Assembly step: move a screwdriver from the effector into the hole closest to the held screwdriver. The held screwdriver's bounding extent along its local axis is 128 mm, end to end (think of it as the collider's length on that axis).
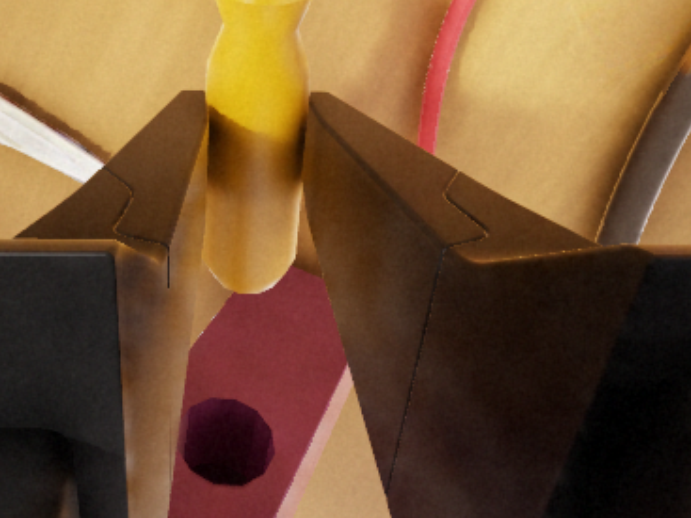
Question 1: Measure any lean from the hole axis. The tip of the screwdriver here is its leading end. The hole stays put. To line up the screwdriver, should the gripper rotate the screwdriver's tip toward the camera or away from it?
Rotate the tip 3.7° toward the camera.

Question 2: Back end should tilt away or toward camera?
away

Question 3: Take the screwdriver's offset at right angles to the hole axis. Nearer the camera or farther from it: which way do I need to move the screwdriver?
Nearer the camera.

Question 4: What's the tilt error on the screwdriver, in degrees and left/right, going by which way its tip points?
4.2° right

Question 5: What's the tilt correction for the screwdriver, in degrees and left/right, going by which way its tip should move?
4.2° left
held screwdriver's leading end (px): x=245, y=274
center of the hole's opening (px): x=225, y=439
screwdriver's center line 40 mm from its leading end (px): x=257, y=79
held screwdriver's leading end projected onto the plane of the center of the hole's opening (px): x=224, y=404
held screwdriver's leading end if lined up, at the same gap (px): x=247, y=304
